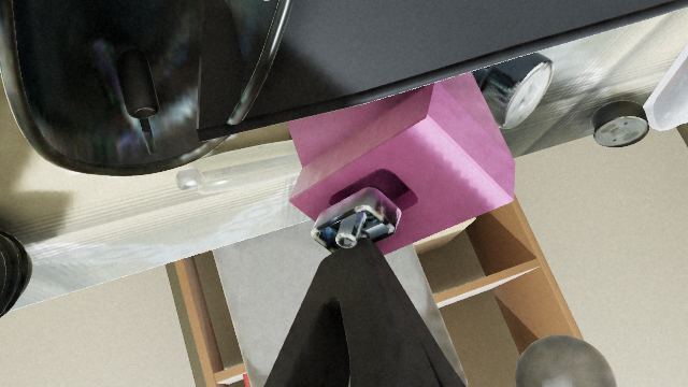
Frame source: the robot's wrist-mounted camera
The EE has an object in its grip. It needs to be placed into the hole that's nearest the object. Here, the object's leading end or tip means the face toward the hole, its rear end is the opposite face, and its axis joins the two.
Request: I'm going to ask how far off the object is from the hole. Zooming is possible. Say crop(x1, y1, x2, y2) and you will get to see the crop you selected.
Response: crop(220, 110, 440, 330)
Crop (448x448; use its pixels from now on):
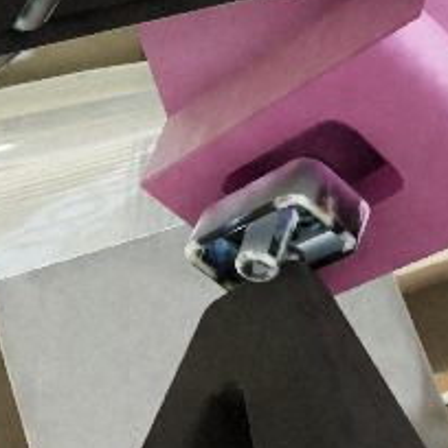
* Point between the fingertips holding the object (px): (260, 283)
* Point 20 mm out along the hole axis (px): (268, 332)
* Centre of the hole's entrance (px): (310, 185)
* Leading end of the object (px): (283, 206)
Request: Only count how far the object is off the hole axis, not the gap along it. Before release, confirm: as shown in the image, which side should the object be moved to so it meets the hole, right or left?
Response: Right
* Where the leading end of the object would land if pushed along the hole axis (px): (287, 194)
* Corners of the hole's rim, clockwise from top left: (210, 184), (335, 112), (417, 186), (289, 247)
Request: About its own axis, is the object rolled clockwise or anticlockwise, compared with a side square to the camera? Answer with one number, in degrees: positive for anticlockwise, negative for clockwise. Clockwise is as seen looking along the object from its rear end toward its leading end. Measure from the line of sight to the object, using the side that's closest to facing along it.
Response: -35
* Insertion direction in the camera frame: [0.24, -0.71, 0.66]
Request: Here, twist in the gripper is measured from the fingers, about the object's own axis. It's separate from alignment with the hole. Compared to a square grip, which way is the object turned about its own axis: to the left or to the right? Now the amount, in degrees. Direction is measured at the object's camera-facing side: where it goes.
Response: 0°
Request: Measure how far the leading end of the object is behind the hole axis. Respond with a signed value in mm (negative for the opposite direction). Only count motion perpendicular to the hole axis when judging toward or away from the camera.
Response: +2.5
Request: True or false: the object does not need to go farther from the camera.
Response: True
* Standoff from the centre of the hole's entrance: 1.9 mm
